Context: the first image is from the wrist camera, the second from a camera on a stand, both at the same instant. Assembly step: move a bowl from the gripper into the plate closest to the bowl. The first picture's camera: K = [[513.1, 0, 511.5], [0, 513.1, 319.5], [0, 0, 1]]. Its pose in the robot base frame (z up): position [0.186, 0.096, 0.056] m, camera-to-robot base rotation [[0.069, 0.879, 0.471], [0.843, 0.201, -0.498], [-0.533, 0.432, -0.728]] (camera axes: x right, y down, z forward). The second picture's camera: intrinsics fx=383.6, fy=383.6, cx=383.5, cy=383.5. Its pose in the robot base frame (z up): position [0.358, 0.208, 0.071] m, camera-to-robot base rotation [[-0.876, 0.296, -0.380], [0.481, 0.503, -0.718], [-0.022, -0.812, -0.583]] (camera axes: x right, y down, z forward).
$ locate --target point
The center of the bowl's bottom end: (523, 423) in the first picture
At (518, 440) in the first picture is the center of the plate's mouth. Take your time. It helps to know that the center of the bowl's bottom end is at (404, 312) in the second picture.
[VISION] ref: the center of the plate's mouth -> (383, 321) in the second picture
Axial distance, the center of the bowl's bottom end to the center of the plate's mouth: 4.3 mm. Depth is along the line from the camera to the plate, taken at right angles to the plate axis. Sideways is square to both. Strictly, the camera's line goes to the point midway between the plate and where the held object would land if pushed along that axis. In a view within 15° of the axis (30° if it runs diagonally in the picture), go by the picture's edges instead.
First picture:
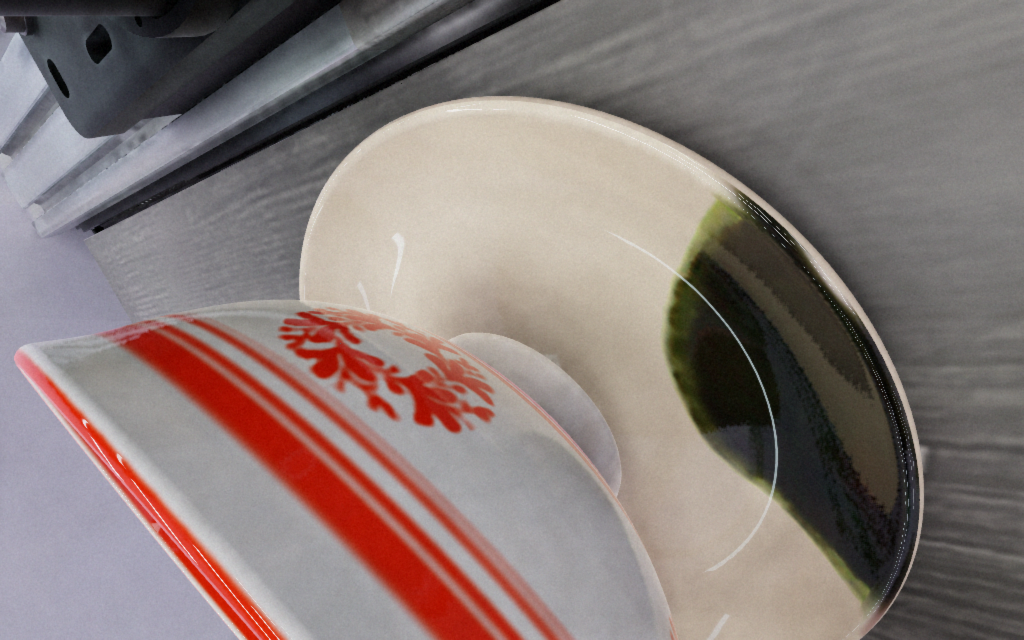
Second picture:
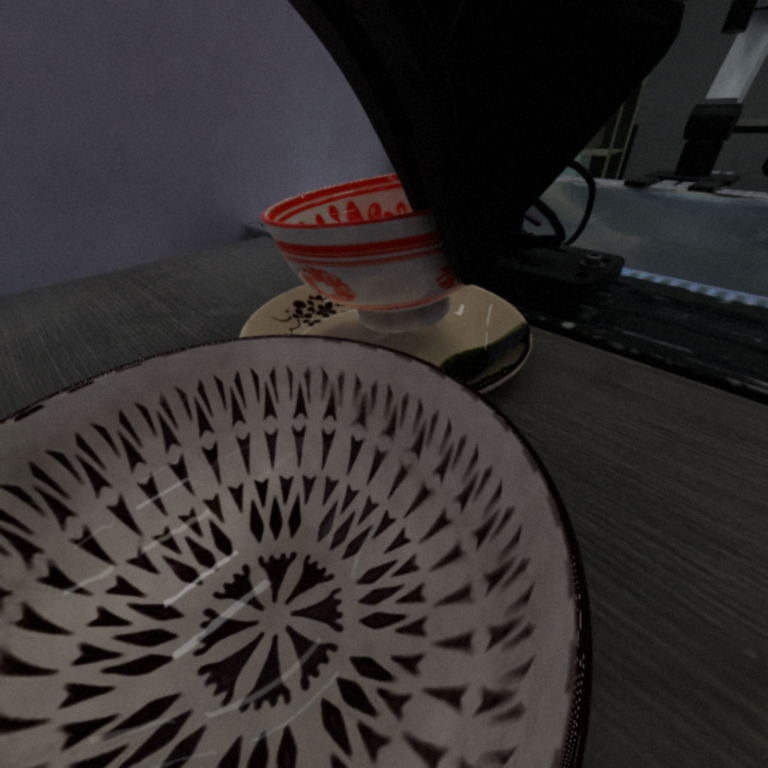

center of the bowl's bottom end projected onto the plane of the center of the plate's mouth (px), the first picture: (532, 412)

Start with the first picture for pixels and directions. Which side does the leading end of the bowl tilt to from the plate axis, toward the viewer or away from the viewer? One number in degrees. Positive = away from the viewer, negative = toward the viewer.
-7

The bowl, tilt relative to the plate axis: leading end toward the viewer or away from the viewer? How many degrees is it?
toward, 7 degrees

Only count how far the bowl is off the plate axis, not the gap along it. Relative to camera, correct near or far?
Far

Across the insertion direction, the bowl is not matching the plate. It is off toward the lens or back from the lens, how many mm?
Toward the lens, 11.1 mm.
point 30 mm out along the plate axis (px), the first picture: (438, 532)
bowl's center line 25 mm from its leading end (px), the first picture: (447, 507)
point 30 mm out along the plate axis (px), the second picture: (382, 265)
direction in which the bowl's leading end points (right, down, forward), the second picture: [0.15, 0.81, 0.56]
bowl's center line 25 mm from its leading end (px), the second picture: (398, 266)
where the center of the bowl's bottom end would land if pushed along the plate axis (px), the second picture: (404, 319)

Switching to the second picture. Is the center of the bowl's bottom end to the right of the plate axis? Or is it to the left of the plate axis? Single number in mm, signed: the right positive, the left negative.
+11.2

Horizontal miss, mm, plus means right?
11.2 mm

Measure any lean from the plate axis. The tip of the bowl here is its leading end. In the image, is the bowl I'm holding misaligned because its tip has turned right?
Yes

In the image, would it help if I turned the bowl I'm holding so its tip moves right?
No
